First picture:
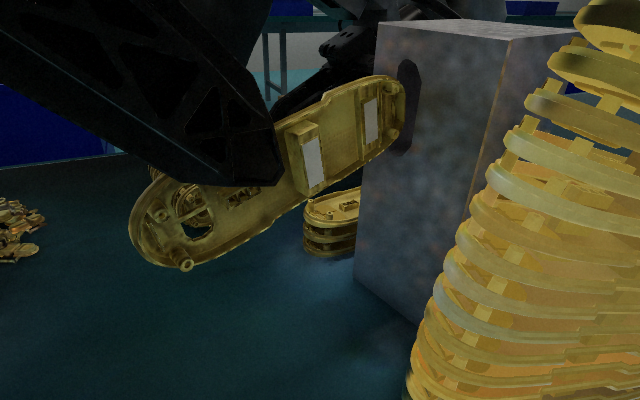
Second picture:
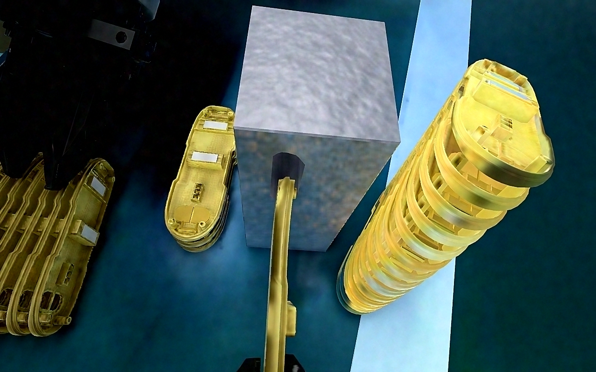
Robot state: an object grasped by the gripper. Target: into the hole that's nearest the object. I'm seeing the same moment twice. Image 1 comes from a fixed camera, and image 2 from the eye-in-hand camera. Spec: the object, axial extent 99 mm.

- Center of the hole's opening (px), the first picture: (404, 111)
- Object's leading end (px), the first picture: (401, 104)
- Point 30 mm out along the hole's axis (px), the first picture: (345, 126)
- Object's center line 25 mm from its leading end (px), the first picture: (353, 131)
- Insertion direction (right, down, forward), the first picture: [0.77, -0.29, 0.57]
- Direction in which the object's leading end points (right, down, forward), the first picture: [0.75, -0.48, 0.46]
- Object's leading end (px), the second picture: (286, 180)
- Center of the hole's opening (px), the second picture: (286, 179)
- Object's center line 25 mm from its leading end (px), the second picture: (282, 250)
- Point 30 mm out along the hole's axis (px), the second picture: (281, 258)
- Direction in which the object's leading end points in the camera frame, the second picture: [0.04, -0.96, 0.26]
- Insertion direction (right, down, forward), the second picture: [0.03, -0.89, 0.46]
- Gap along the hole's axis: 2.0 mm
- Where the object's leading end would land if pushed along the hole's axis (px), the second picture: (286, 175)
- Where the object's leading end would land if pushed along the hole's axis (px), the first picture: (405, 103)
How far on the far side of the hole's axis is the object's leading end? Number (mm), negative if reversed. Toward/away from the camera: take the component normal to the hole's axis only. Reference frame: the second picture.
-3.1
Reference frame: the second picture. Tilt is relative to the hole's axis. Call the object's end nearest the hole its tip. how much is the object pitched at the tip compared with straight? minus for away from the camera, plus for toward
+12°
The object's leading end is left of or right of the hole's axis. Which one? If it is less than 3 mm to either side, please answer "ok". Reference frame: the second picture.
ok
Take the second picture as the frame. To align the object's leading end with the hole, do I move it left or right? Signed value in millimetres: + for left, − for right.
0.0
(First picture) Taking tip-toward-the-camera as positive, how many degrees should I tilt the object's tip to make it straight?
-4 degrees
